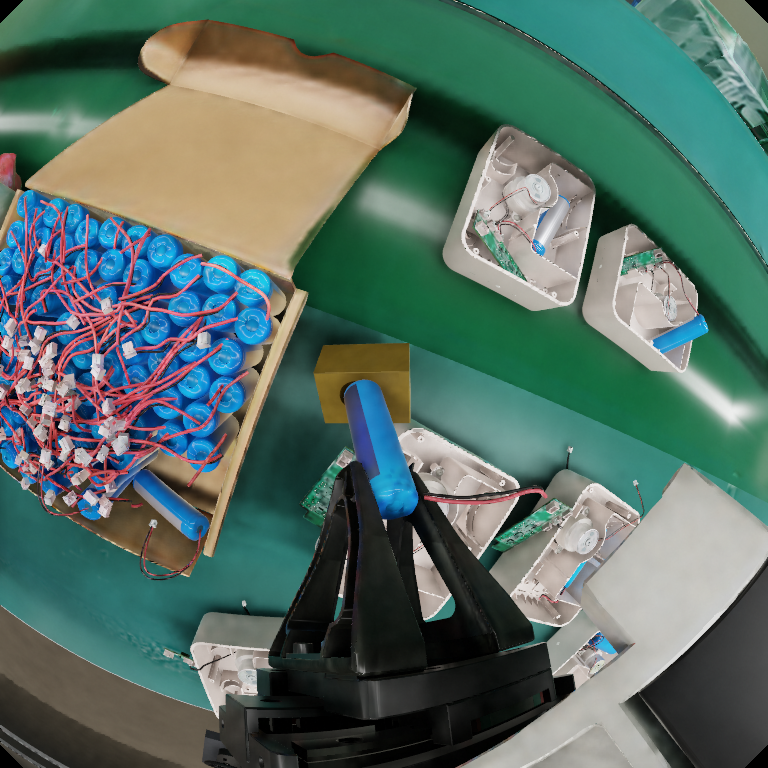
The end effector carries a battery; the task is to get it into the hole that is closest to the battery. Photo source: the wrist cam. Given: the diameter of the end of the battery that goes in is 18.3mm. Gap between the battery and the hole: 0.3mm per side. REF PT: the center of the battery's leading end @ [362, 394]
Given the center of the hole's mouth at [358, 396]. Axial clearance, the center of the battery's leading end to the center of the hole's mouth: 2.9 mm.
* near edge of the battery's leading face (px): [364, 378]
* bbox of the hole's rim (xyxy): [339, 381, 378, 410]
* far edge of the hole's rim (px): [356, 410]
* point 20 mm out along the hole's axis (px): [353, 425]
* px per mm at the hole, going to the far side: 1.5
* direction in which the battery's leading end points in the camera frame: [-0.21, -0.57, 0.79]
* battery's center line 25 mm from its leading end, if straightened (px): [356, 432]
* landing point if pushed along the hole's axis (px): [363, 390]
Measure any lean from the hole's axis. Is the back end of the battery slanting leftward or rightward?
It slants rightward.
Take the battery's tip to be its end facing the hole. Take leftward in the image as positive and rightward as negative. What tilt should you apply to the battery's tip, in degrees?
-15°
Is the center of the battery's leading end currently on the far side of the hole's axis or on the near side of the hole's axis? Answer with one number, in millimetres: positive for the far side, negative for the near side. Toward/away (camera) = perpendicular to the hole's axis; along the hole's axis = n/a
-4.1
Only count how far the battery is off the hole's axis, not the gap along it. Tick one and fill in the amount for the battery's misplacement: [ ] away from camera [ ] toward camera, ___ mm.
Toward camera, 4.1 mm
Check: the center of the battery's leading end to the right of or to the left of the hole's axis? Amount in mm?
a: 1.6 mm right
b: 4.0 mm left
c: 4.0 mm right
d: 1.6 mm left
a
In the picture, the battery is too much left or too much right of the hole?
Too much right
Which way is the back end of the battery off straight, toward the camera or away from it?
Toward the camera, by 6°.
